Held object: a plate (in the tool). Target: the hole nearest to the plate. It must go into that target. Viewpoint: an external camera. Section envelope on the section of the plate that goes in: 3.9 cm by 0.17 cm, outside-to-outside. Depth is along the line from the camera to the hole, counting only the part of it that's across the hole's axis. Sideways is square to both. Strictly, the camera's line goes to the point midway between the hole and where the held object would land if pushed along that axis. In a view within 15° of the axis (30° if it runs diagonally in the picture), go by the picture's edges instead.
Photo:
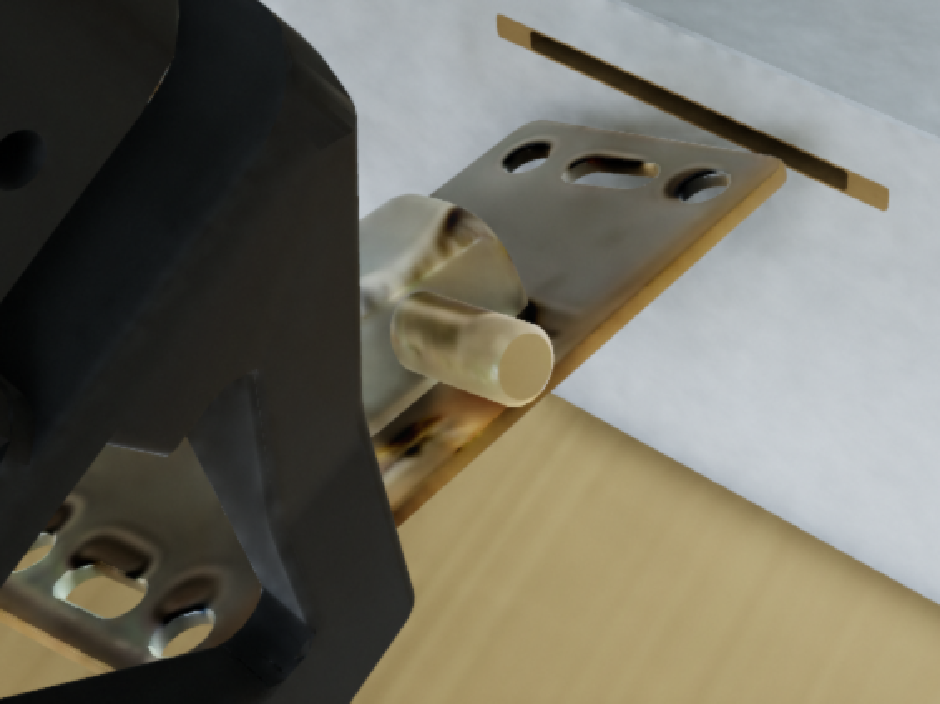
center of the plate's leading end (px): (657, 140)
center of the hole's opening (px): (682, 107)
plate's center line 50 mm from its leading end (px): (294, 436)
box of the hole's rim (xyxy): [530, 29, 848, 192]
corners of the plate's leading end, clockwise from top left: (532, 116), (793, 152), (798, 167), (538, 129)
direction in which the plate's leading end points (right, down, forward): [0.65, -0.50, 0.57]
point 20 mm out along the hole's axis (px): (566, 215)
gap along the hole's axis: 5.7 mm
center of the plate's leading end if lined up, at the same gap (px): (650, 137)
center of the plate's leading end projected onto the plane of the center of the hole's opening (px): (688, 110)
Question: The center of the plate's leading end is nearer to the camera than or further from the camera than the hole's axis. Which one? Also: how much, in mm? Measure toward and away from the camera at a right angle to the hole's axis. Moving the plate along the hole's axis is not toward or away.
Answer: nearer, 0.4 mm
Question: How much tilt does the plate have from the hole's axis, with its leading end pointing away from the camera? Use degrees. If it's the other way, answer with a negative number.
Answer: -3.8
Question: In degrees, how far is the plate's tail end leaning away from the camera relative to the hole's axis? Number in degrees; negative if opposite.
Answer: 3.8
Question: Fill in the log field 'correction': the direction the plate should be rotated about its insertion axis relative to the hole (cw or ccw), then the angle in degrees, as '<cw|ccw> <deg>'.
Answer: cw 23.0
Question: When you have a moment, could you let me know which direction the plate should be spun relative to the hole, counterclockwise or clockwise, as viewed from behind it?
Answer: Clockwise
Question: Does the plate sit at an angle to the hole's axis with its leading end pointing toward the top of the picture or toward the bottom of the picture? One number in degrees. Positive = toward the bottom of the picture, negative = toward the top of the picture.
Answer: 3.2
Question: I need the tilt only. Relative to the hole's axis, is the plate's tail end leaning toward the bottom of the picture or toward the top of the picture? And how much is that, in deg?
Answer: up, 3.2°
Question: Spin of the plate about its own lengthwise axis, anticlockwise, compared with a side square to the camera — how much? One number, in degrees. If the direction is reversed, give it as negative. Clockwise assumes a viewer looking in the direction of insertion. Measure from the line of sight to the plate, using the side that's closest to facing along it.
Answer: -31.4
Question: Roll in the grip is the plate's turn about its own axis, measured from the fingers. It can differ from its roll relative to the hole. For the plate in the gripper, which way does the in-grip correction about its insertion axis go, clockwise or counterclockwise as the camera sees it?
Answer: clockwise
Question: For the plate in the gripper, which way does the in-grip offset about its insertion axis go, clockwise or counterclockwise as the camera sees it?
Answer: counterclockwise
